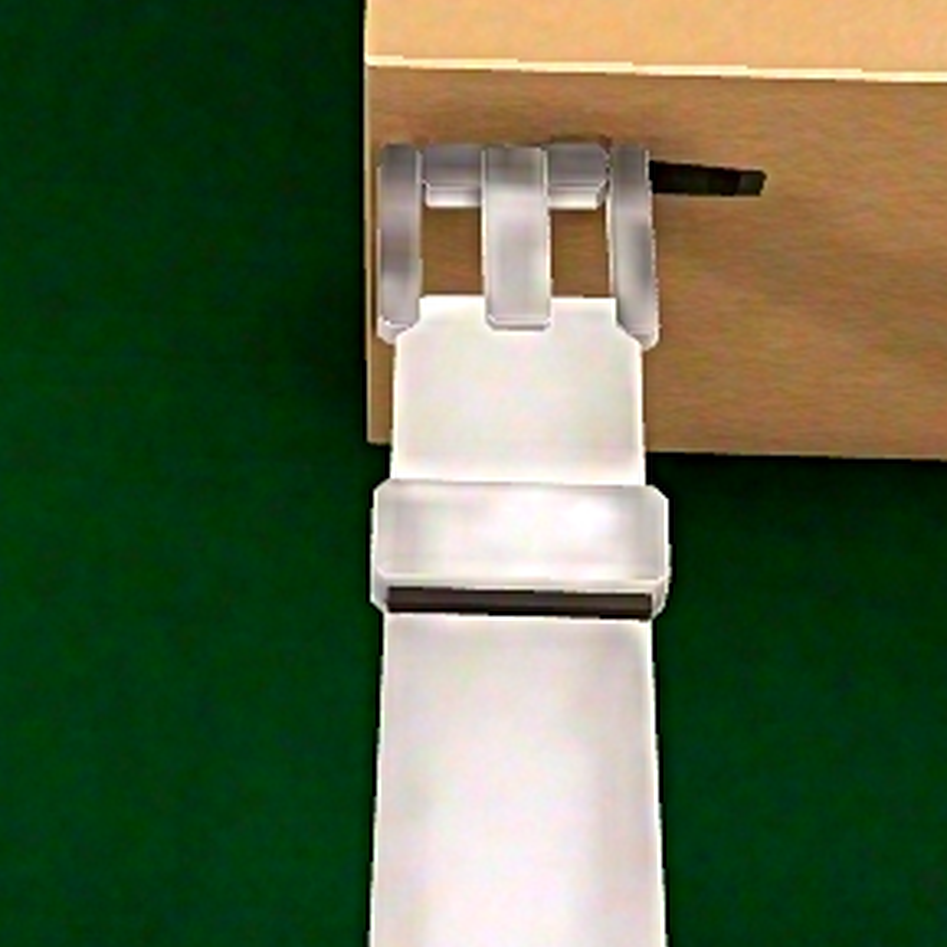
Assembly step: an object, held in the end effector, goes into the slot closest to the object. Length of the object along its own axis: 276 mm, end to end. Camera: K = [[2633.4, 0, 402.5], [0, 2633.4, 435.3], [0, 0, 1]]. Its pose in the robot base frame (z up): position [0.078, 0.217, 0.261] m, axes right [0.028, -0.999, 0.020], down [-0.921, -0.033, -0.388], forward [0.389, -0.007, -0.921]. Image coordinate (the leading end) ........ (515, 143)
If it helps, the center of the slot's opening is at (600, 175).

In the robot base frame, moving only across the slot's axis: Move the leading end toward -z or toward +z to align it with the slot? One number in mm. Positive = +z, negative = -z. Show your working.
Move to the right ≈ 6.6 mm, along [0.00, -1.00, 0.07]
Move further from the camera ≈ 8.4 mm, along [0.00, -0.07, -1.00]
z: 6.6 × 0.07 + 8.4 × -1.0 = -7.9 mm
Answer: -7.9
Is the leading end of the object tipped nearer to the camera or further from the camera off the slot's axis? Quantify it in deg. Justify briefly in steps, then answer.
If it were straight, the object would be seen about 61° from end-on
It's seen about 50° from end-on
Its tail end leans 61 - 50 = 11° nearer to the camera, so its leading end points further from the camera
Answer: Further, 11°
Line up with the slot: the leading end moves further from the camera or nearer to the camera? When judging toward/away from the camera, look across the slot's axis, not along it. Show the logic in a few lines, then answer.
Leading end at (515, 143), slot at (600, 175)
Gap along the axis ≈ 1.8 mm
Pushed straight in, it lands at (515, 123)
Its miss has a component of 52.7 px nearer to the camera
Scale that way ≈ 6.28 px/mm
Offset = 52.7 / 6.28 = 8.4 mm
Answer: Further
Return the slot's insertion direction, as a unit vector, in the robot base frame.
[1.00, 0.00, 0.00]
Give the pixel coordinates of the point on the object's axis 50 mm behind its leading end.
(502, 730)
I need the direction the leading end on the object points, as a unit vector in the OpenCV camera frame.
[0.04, -0.84, 0.55]
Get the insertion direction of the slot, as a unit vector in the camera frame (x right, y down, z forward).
[0.03, -0.92, 0.39]
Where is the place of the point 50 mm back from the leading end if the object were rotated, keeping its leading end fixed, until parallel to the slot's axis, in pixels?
(507, 779)
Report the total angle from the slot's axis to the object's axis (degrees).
10°
